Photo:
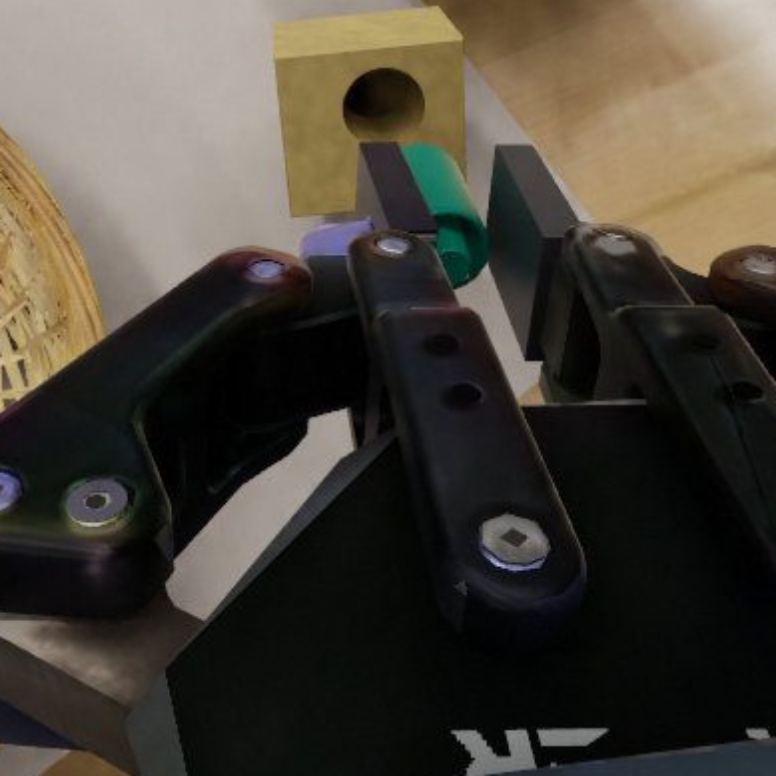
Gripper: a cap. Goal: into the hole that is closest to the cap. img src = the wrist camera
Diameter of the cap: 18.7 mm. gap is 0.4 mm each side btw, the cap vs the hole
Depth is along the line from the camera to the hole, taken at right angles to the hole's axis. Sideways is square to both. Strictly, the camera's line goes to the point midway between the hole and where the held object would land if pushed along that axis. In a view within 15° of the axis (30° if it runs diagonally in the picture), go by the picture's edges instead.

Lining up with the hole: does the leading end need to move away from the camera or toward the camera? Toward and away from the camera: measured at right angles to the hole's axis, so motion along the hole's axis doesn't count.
toward
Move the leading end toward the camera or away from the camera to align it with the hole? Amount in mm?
6.2 mm toward
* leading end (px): (416, 187)
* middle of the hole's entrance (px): (383, 108)
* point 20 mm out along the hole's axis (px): (394, 137)
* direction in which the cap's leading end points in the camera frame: [-0.04, -0.41, 0.91]
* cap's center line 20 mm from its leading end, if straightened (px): (432, 229)
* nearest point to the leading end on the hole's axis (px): (404, 162)
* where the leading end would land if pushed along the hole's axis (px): (394, 129)
